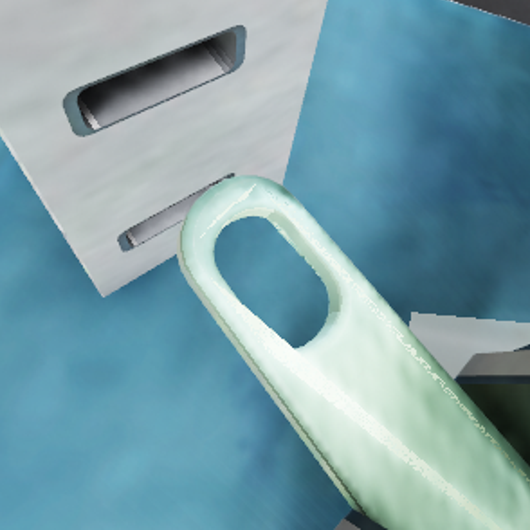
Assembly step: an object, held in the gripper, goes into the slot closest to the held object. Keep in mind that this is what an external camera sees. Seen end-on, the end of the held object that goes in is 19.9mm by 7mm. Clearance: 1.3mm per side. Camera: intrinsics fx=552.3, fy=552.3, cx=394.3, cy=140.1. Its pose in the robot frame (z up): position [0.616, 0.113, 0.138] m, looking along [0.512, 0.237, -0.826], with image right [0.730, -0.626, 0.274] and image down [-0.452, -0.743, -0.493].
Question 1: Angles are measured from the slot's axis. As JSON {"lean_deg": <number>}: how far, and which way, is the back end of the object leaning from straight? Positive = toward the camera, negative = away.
{"lean_deg": -14}
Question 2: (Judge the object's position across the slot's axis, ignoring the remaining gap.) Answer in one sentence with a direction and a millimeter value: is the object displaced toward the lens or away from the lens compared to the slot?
It is displaced 10 mm away from the lens.
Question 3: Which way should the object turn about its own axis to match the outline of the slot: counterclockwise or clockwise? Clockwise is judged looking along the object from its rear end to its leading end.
Counterclockwise
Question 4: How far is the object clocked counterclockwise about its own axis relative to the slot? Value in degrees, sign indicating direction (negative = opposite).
-2
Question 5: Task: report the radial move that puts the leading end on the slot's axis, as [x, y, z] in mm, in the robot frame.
[1.2, 0.0, 10.7]
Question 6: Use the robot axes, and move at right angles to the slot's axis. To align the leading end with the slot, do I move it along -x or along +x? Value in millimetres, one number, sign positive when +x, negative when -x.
1
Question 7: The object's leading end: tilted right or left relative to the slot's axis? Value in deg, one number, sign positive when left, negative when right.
1
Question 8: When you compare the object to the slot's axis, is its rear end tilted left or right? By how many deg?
1° right
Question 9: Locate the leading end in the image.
[209, 190]
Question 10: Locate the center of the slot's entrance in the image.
[164, 79]
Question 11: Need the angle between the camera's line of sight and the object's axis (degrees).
83
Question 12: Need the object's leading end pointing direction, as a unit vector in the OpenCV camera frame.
[-0.60, -0.80, 0.00]
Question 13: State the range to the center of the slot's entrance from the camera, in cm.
8.3 cm
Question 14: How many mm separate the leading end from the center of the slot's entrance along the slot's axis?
13 mm
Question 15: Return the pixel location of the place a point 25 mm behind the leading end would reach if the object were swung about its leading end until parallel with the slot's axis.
[310, 331]
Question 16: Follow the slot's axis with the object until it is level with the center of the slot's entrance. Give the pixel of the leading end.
[161, 123]
